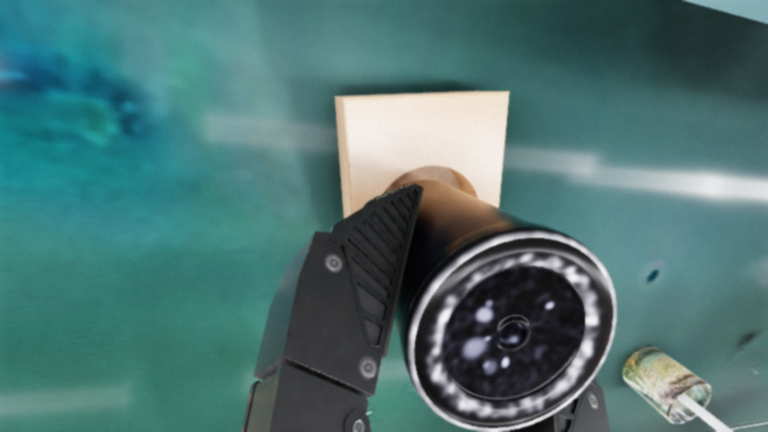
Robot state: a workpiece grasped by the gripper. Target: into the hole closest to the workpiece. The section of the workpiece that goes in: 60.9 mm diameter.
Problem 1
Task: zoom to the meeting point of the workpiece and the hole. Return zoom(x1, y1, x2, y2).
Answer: zoom(260, 90, 600, 430)
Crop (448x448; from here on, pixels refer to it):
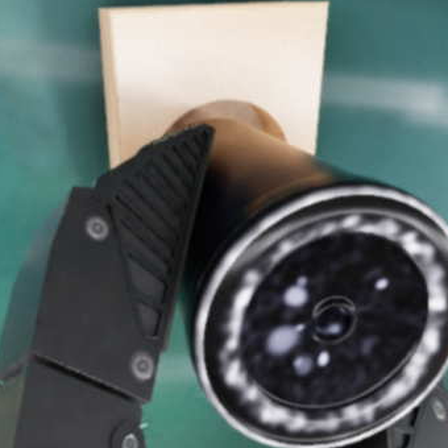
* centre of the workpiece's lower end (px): (212, 190)
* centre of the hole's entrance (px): (221, 172)
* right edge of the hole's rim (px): (289, 166)
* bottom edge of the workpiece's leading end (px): (212, 258)
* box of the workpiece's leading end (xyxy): [139, 117, 282, 258]
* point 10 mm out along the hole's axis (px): (230, 181)
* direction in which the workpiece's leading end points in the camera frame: [-0.17, -0.24, 0.95]
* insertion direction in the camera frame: [-0.24, -0.33, 0.91]
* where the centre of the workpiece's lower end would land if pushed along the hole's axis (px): (208, 186)
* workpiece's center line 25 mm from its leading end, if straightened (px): (235, 216)
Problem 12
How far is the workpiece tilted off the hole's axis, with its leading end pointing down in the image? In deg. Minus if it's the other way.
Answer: 6
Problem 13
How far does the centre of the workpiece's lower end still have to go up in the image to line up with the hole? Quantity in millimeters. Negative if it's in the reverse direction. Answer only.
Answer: 5.6
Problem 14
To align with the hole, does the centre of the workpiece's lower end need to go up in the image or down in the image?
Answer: up
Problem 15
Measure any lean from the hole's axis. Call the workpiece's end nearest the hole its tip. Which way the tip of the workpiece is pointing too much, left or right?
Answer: It points too much to the right.
